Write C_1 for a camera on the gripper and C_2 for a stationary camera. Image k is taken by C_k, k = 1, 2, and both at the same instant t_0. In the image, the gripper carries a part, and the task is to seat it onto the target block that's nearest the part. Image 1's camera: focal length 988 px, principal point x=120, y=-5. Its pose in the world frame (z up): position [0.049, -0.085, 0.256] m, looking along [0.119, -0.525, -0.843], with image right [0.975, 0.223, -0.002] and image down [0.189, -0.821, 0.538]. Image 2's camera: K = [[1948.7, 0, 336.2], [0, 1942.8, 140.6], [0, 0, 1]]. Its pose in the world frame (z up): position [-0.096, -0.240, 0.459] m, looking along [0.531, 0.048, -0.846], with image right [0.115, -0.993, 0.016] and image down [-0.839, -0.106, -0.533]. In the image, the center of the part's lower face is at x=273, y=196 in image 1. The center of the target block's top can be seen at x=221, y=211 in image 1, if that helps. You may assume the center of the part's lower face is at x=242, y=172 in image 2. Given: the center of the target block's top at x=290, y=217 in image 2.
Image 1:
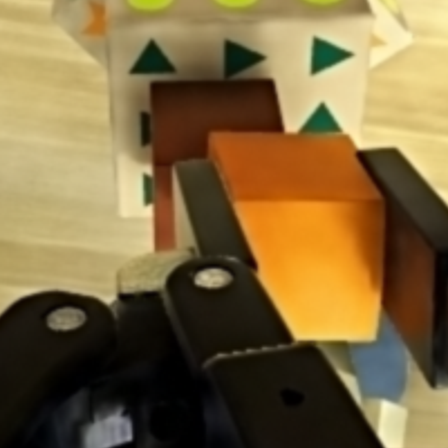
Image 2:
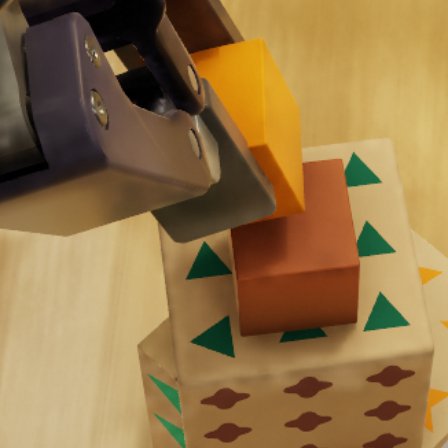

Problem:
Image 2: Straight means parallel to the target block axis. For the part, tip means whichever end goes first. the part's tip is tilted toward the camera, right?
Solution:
yes
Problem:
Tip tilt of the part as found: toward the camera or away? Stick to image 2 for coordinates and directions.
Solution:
As found, the tip is tilted 3° toward the camera.
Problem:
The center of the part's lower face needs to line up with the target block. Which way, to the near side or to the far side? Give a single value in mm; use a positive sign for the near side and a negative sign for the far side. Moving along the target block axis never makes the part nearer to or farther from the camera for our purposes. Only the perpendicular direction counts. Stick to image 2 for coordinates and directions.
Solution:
+8.0
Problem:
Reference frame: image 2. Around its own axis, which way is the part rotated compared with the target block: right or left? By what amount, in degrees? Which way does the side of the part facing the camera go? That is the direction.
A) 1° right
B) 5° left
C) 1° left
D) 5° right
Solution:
B
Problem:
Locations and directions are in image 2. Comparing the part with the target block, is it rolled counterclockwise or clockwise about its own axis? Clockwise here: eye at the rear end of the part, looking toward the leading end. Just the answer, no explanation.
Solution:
clockwise
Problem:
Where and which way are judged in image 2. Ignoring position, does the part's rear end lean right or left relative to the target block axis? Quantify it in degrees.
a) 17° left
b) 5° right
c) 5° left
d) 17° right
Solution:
a
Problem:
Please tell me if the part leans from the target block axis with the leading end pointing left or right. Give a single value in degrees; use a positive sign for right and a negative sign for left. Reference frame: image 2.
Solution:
+17
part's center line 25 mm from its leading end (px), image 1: x=306, y=271
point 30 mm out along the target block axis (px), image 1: x=236, y=343
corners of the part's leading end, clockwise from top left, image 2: x=182, y=133, x=300, y=108, x=305, y=213, x=183, y=237
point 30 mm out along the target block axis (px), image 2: x=290, y=137
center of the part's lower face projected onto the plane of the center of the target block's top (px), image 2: x=243, y=184
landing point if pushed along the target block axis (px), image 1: x=269, y=177
